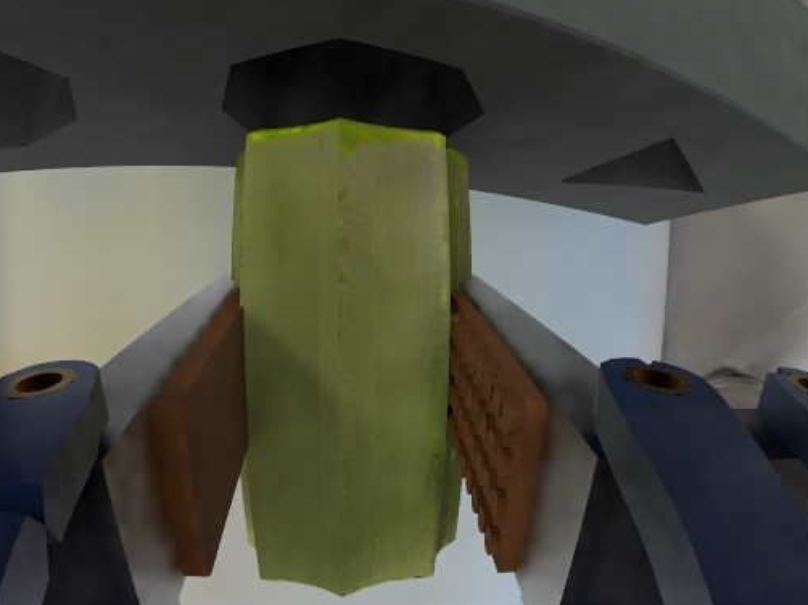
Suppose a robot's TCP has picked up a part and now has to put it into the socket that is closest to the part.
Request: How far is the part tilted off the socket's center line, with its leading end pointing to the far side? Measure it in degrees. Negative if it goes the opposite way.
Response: -8
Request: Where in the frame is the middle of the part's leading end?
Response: (346, 148)
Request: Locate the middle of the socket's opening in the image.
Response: (347, 107)
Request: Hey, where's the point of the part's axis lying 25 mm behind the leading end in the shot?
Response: (345, 295)
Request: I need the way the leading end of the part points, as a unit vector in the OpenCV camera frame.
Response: [0.01, -0.97, -0.26]
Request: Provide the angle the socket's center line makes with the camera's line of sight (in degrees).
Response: 65
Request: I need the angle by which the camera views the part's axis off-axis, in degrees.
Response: 76
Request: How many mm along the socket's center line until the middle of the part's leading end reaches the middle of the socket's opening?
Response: 7.7 mm
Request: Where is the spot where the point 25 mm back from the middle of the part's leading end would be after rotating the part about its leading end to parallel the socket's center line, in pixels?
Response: (345, 294)
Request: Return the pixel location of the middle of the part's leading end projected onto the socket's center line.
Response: (346, 148)
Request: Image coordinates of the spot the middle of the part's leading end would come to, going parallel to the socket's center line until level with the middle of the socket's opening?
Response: (347, 107)
